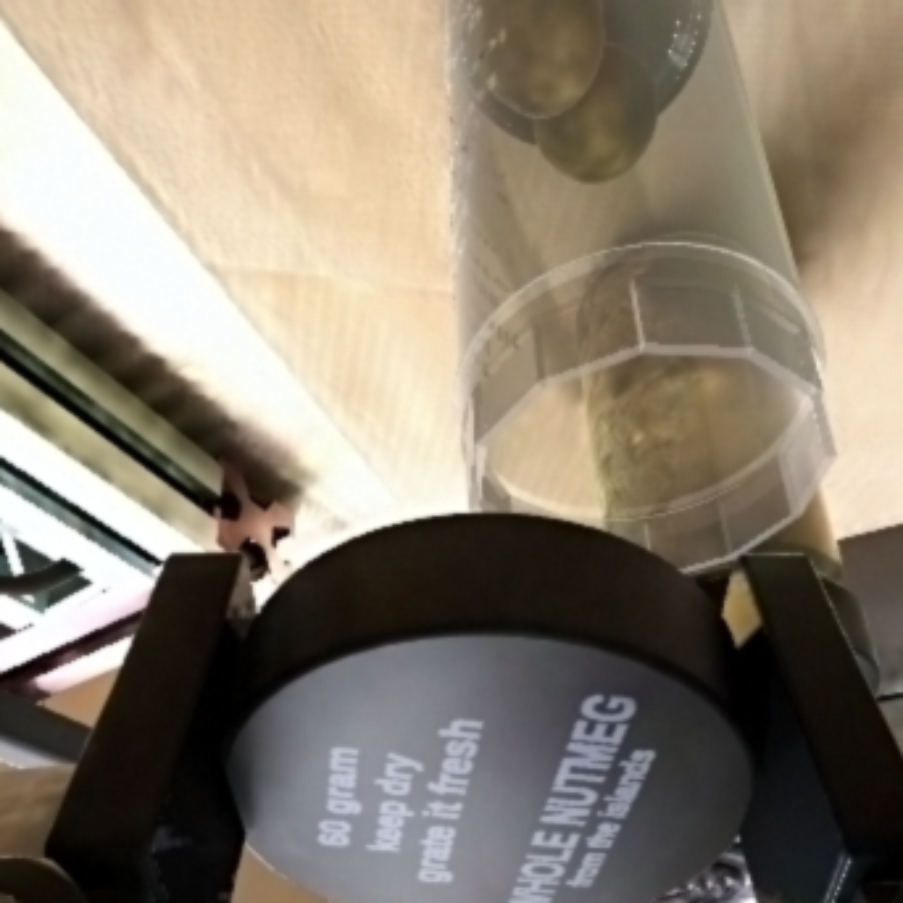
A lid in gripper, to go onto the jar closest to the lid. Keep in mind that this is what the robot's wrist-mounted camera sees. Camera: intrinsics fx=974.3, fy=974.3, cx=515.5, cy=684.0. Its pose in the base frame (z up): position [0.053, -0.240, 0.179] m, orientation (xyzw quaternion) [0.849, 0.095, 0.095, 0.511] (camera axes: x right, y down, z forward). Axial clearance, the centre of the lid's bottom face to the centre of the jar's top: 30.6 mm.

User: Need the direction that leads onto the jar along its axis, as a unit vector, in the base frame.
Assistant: [0.00, 0.00, -1.00]
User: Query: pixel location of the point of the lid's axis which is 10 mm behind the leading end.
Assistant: [492, 783]
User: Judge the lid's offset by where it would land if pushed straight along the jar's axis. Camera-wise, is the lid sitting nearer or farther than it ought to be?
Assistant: nearer
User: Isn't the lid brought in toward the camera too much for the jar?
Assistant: Yes
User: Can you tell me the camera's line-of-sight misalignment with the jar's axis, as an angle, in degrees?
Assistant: 52°
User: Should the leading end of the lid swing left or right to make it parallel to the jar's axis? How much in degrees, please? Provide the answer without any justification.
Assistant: left, 1°
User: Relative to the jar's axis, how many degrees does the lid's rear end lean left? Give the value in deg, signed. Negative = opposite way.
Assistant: +1
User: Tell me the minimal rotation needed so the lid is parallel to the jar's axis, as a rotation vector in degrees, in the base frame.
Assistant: [12, 6, 0]
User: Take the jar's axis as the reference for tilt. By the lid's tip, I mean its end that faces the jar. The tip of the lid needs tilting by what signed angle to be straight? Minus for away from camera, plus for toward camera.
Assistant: +13°
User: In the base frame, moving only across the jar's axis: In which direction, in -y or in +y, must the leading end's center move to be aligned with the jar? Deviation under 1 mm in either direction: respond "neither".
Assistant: +y
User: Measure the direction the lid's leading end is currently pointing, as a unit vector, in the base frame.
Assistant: [0.11, -0.20, -0.97]
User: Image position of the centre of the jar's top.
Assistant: [650, 482]
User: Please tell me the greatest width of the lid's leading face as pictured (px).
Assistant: 498 px
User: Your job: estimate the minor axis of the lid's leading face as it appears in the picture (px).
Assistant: 322 px
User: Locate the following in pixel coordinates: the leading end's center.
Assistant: [492, 702]
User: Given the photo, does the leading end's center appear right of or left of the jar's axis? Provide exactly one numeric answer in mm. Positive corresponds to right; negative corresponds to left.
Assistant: -20
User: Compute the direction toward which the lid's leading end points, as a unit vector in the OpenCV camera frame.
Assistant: [-0.01, -0.76, 0.65]
